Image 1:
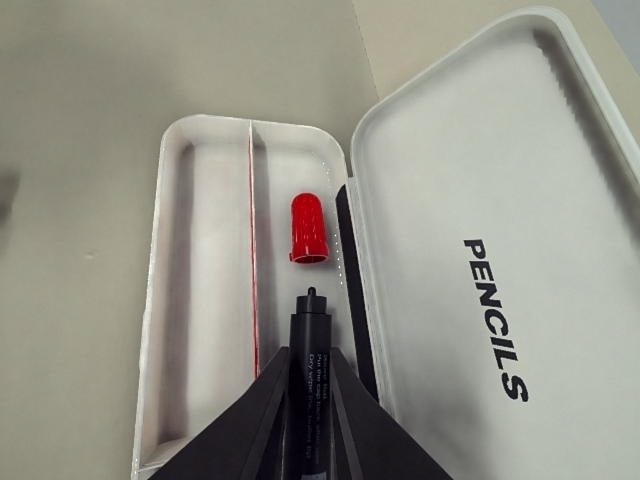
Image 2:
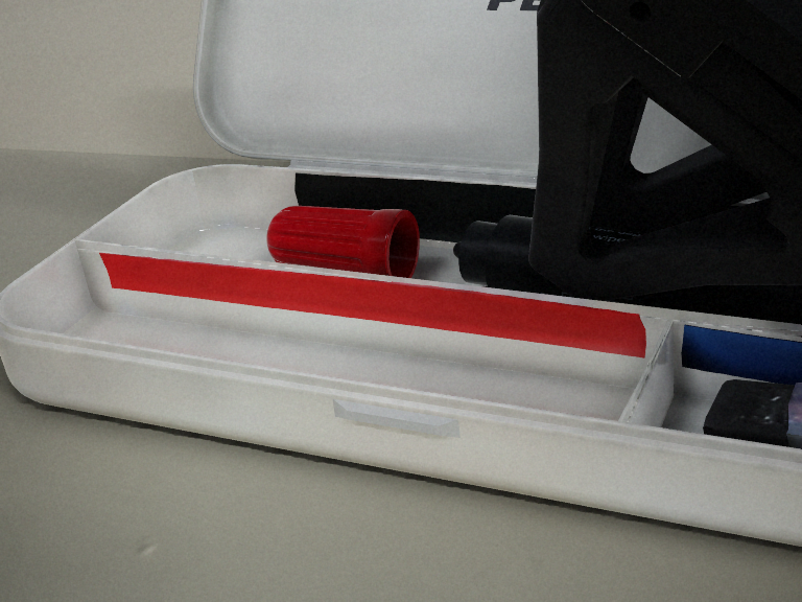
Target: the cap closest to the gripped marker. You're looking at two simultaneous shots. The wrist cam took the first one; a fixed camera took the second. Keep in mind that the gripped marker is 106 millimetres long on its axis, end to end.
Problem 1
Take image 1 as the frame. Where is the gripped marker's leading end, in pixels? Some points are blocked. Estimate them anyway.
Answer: [312, 286]

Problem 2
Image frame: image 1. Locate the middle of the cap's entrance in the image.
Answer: [310, 259]

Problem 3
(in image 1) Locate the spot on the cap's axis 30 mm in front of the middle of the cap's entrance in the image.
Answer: [316, 325]

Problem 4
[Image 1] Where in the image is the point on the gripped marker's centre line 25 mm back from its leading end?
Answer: [310, 345]

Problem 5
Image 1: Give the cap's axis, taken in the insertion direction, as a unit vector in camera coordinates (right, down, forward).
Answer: [-0.09, -0.95, 0.30]

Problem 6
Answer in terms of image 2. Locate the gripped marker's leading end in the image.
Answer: [454, 248]

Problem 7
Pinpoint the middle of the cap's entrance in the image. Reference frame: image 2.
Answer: [403, 250]

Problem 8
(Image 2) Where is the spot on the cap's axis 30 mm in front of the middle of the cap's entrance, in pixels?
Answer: [529, 263]

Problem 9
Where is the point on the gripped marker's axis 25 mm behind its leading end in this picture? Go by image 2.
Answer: [558, 265]

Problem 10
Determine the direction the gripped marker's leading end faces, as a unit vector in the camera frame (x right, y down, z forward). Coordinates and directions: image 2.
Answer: [-0.85, -0.16, 0.50]

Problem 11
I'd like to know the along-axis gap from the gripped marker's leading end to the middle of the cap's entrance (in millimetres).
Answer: 13

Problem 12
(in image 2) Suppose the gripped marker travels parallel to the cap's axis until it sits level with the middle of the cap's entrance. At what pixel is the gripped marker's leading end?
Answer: [400, 243]

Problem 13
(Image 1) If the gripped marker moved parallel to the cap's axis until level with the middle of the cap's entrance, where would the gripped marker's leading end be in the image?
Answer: [309, 258]

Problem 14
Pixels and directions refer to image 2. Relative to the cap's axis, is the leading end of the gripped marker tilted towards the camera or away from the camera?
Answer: Away

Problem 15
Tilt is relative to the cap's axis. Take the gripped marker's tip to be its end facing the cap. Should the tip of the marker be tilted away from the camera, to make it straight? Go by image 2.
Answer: No

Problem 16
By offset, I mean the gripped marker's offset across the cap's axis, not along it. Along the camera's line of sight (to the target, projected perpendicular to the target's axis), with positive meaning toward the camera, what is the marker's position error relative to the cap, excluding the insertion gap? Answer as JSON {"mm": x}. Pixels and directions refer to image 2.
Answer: {"mm": 2}

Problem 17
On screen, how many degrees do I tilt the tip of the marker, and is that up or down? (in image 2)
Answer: 3°, down

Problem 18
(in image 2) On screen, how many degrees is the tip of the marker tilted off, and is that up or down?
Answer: 3°, up
